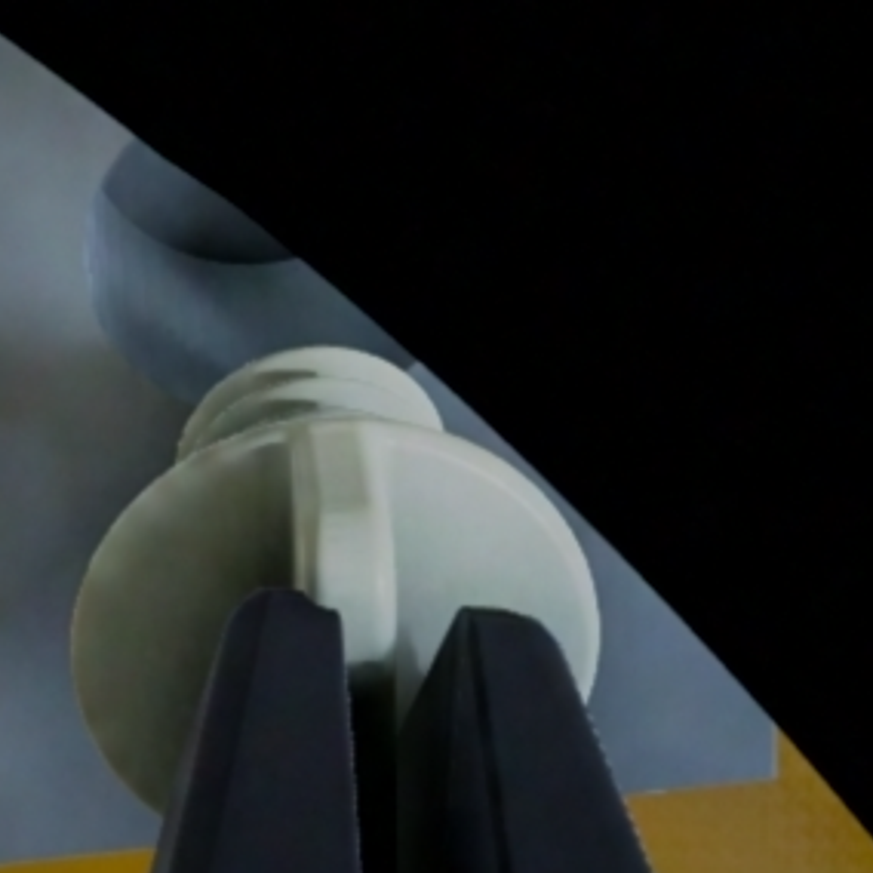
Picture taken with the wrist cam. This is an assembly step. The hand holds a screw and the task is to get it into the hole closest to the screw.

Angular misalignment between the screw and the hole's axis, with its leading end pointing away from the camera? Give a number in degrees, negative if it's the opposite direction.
2.6
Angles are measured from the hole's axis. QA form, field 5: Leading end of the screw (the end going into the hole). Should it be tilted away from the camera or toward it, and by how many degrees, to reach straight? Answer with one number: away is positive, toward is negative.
-2.6°
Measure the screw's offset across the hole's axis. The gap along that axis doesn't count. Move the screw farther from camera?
No
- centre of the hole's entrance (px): [279, 252]
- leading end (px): [312, 446]
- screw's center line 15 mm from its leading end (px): [340, 650]
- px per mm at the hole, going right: 22.9
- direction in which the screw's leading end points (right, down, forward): [-0.05, -0.39, 0.92]
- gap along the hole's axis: 4 mm
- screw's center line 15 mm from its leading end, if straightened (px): [349, 663]
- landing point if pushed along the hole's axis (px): [305, 403]
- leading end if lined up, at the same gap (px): [285, 292]
